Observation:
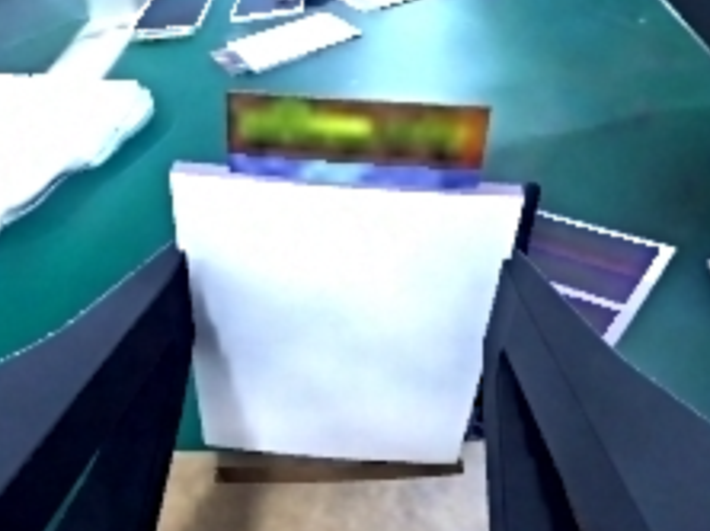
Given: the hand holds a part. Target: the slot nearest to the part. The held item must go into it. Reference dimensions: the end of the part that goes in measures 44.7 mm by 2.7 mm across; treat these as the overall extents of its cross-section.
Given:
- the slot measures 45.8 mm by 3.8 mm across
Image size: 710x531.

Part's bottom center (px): (330, 451)
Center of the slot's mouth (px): (336, 474)
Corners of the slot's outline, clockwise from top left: (217, 467), (462, 458), (463, 474), (213, 482)
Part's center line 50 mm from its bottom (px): (345, 259)
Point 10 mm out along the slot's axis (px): (327, 441)
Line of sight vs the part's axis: 32 degrees
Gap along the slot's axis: 7 mm
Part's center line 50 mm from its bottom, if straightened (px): (274, 235)
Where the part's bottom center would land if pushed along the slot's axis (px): (336, 472)
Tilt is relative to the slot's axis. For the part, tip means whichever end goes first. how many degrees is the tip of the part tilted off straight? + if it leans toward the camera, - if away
-9°
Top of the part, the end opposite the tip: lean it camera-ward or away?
Away
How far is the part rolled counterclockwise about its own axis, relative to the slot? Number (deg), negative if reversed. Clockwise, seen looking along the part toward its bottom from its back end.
0
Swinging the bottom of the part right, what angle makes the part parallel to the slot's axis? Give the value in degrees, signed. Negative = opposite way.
10
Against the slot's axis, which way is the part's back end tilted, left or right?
Right
